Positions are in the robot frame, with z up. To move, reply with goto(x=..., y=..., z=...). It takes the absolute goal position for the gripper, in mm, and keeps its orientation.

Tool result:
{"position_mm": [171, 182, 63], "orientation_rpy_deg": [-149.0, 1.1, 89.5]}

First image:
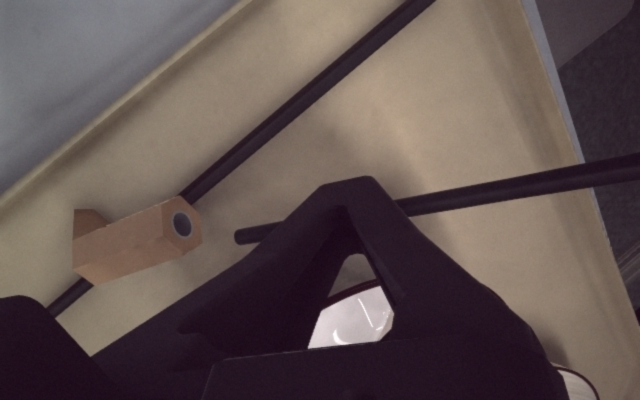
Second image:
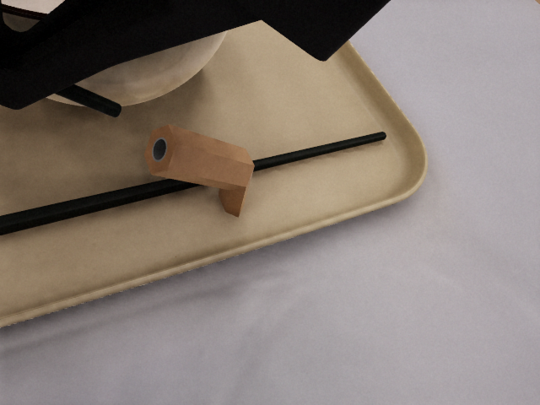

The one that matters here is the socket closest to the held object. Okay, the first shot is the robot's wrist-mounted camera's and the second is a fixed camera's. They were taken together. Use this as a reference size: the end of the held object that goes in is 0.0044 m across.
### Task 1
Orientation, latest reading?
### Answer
[-149.0, 1.1, 89.5]
